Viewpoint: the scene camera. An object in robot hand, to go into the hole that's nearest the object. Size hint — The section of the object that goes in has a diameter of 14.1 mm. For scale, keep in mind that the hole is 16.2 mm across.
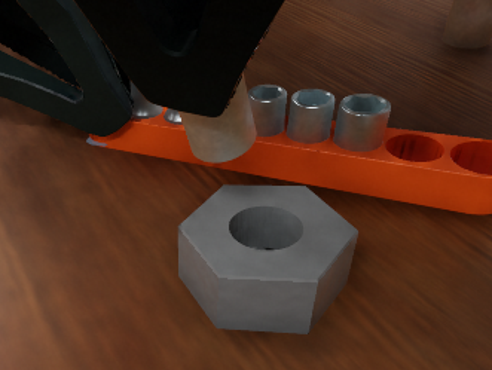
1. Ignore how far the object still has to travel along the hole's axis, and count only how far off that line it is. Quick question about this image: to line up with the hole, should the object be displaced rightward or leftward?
It should be displaced rightward.
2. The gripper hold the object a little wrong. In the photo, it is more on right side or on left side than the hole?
Left side
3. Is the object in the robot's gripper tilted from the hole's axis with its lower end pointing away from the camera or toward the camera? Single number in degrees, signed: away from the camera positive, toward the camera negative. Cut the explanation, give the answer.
11
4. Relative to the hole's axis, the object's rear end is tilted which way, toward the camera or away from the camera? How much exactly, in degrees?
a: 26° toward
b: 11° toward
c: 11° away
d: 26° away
b
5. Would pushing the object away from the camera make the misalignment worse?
Yes
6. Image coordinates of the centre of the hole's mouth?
[265, 227]
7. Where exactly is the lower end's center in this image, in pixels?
[223, 141]
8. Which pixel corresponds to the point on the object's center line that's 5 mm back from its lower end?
[218, 123]
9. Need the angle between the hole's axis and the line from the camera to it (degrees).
52°
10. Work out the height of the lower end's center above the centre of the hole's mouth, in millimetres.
19.1 mm
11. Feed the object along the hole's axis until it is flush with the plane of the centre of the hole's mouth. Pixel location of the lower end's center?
[220, 213]
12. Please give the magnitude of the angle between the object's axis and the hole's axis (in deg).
17°
